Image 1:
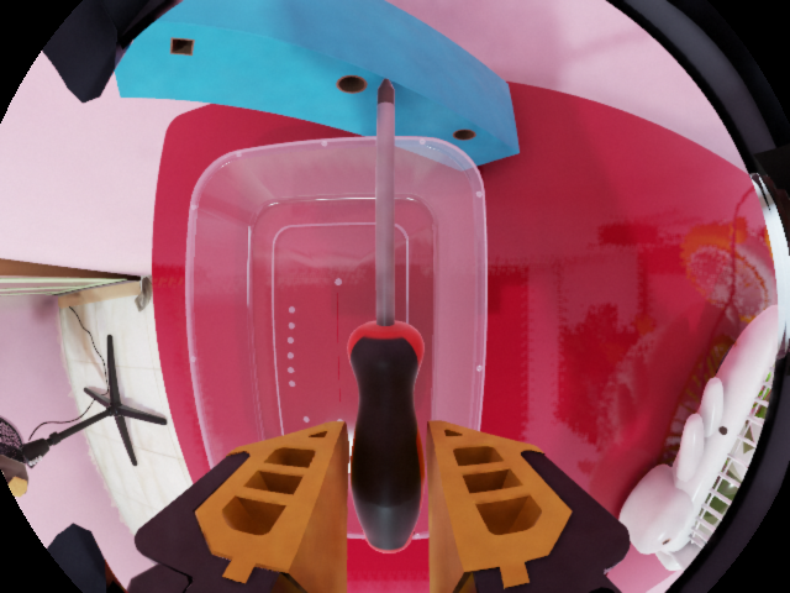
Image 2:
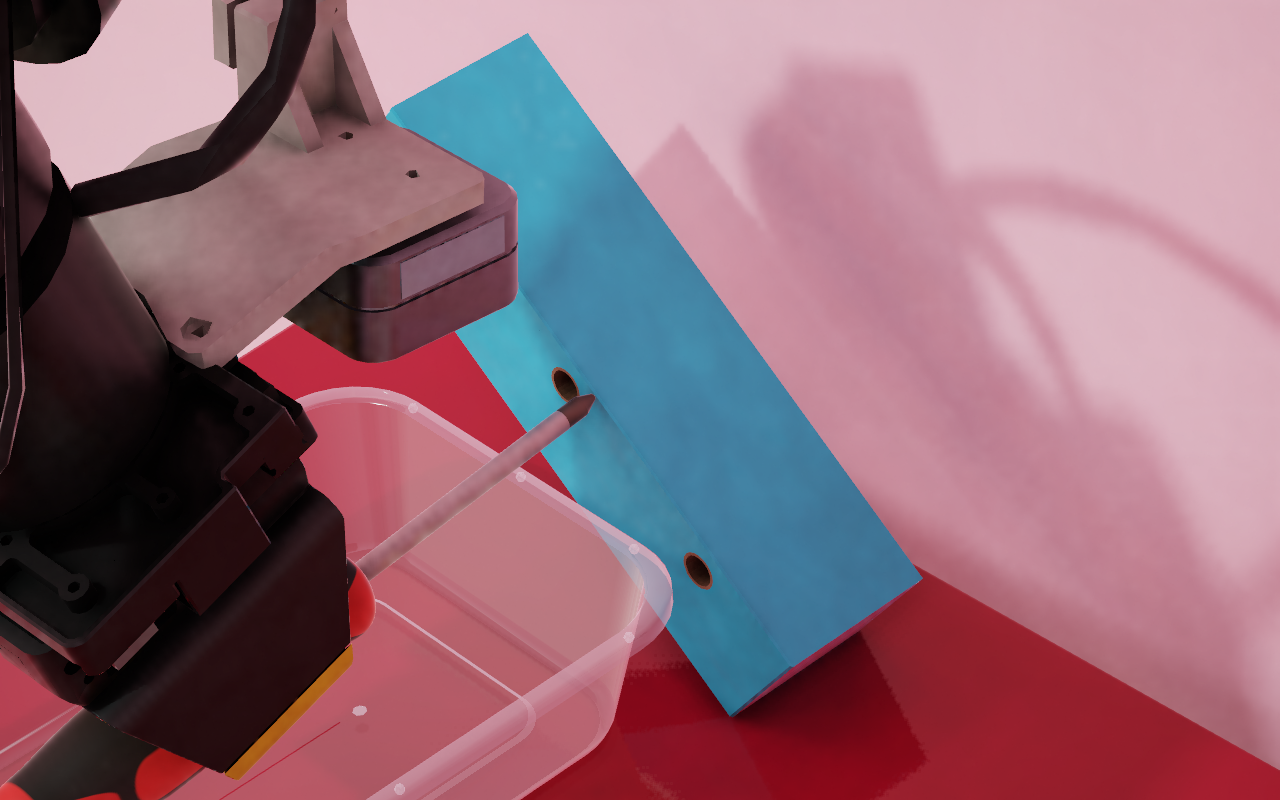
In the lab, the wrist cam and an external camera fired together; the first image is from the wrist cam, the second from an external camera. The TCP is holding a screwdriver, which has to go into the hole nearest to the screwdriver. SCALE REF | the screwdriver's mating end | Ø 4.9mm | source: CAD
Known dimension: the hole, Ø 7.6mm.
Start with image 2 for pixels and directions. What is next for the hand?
Tilt the screwdriver's tail end 5° up in the image and 5° towards the camera, pivoting on its leading end. Move the screwdriver 5 mm up in the image and 9 mm away from the camera. Then slide it straight in.
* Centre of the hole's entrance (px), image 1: (351,84)
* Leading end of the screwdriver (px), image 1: (386,79)
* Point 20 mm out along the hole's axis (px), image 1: (347,141)
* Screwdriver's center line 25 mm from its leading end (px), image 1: (385,158)
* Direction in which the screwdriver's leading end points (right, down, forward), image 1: [0.00, -0.99, -0.15]
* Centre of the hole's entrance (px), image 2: (565,385)
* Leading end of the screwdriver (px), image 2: (593,396)
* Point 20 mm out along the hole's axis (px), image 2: (495,428)
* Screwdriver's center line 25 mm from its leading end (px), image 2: (508,461)
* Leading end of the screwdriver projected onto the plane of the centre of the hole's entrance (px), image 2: (595,394)
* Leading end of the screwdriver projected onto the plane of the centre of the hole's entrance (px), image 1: (386,77)
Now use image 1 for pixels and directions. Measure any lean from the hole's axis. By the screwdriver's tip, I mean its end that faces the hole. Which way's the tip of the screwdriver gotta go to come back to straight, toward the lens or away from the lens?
Away
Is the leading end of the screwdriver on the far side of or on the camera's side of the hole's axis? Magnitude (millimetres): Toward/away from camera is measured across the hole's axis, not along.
4 mm to the camera's side
